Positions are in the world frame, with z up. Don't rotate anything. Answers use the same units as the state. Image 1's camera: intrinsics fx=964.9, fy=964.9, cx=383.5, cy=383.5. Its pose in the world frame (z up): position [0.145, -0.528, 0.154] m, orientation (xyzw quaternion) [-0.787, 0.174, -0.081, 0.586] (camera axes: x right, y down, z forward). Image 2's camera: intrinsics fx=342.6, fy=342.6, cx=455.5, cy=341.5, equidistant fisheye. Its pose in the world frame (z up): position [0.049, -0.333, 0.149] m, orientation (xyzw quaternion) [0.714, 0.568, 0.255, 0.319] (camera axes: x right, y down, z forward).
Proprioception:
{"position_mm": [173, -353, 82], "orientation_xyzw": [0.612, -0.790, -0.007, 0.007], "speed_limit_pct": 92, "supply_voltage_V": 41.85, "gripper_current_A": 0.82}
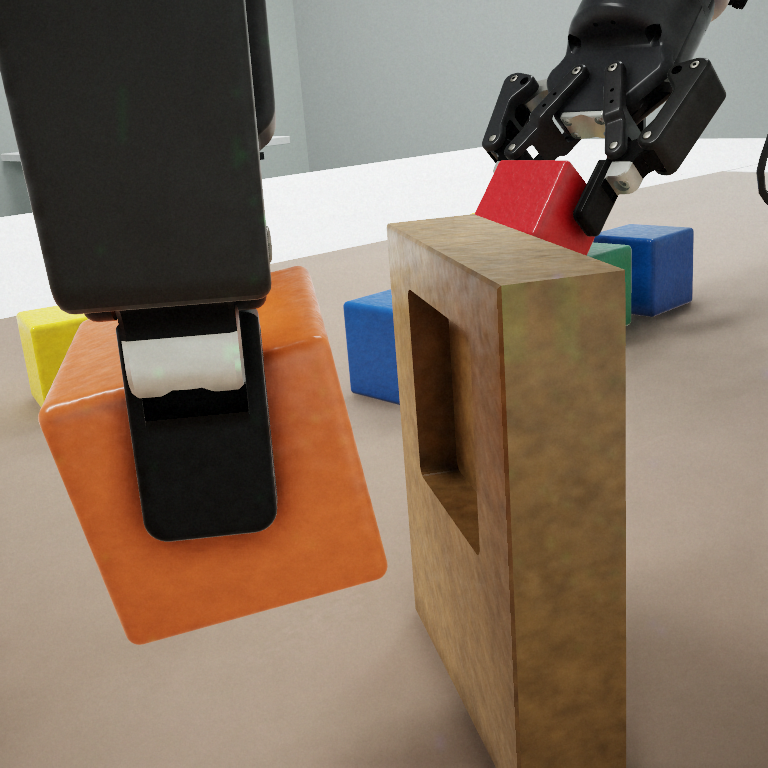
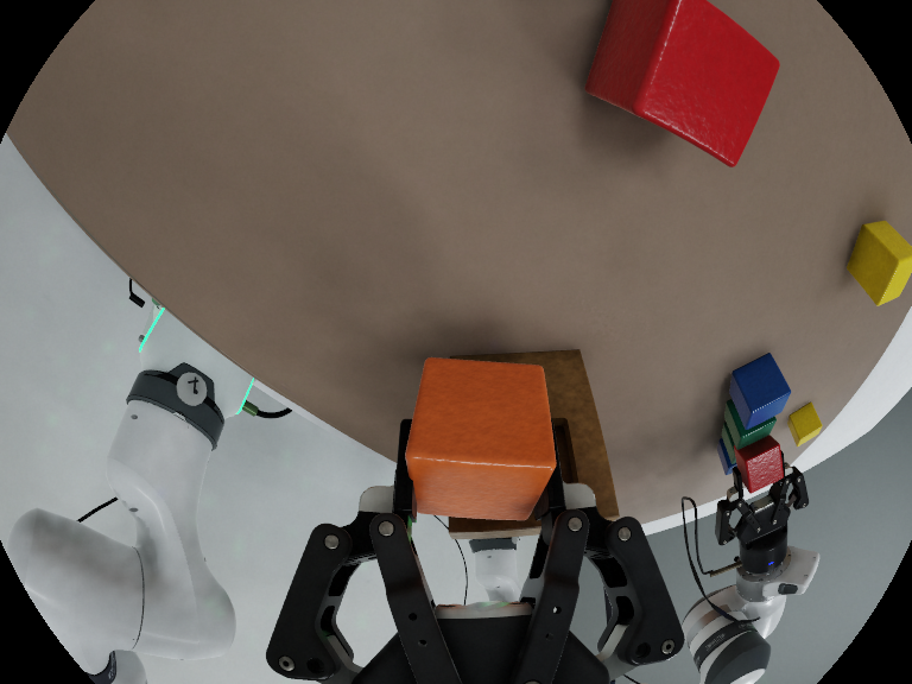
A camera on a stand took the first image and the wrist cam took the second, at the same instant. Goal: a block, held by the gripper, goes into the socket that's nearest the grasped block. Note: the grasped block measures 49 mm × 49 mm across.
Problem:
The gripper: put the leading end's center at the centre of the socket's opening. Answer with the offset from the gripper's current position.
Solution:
[32, 26, -15]
